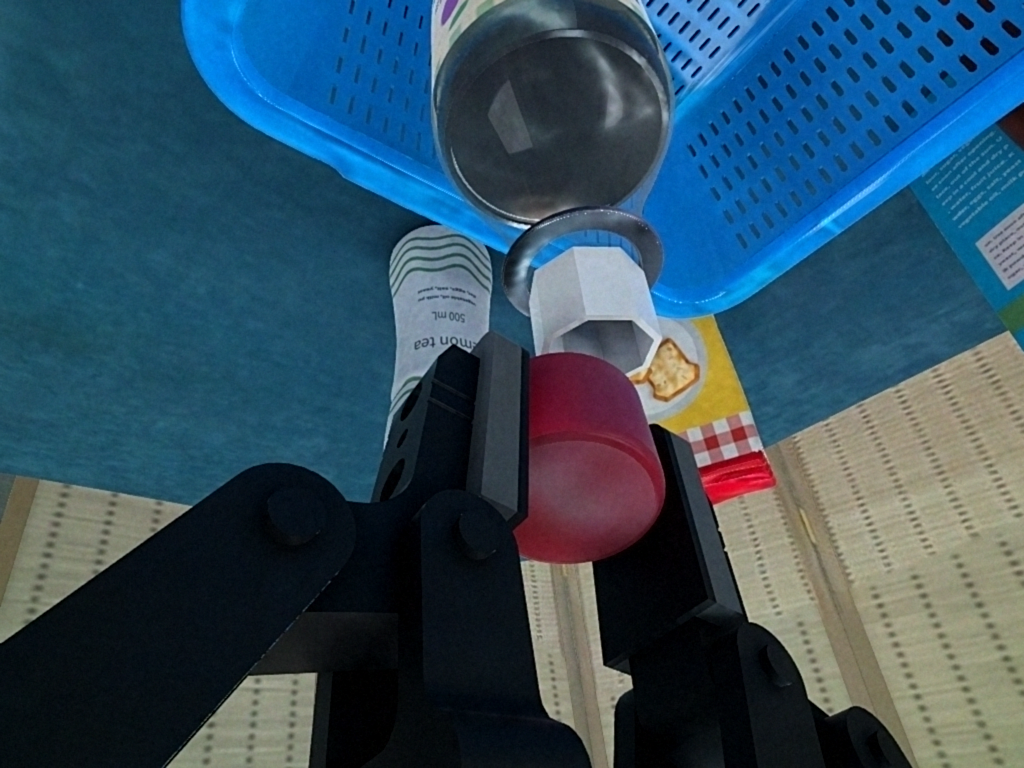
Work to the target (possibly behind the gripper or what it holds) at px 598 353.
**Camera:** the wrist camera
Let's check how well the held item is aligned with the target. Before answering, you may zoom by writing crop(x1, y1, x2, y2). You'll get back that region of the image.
crop(360, 260, 710, 610)
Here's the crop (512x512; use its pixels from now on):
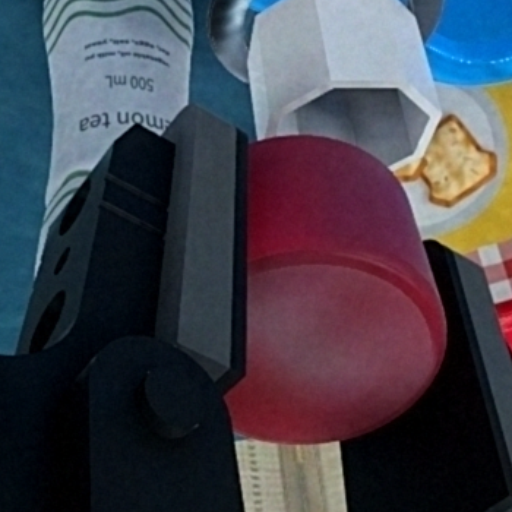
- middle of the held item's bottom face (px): (293, 237)
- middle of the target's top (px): (349, 136)
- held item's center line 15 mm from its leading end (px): (303, 321)
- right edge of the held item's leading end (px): (413, 217)
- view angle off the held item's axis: 38 deg
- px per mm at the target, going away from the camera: 4.5
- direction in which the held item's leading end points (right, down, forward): [-0.01, -0.56, 0.83]
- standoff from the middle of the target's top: 1.41 cm
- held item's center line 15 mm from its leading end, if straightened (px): (309, 350)
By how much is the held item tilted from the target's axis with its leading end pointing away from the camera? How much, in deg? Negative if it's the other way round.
22
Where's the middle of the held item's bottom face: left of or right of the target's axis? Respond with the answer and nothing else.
left
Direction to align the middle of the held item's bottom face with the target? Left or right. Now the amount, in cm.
0.92 cm right
